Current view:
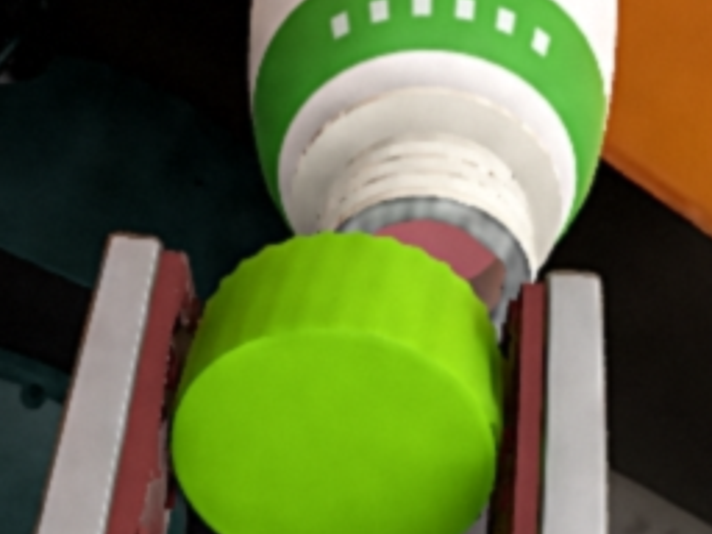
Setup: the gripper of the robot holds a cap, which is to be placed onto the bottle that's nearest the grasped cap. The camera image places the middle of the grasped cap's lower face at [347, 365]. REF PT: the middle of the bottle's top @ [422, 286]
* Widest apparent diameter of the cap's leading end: 308 px
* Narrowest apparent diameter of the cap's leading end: 250 px
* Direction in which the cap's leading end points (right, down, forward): [0.13, -0.32, 0.94]
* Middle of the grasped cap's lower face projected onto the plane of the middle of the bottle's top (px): [359, 265]

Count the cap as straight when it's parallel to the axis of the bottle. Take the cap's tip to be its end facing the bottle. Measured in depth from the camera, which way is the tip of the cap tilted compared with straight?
Away from the camera

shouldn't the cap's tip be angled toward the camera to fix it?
yes

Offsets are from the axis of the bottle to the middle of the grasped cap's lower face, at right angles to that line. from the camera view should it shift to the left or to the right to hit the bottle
to the right

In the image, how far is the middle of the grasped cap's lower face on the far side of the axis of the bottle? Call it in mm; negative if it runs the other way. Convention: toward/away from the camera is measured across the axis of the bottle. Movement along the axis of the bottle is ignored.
-2.4

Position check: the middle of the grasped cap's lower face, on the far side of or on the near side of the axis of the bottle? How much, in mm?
2.4 mm to the near side
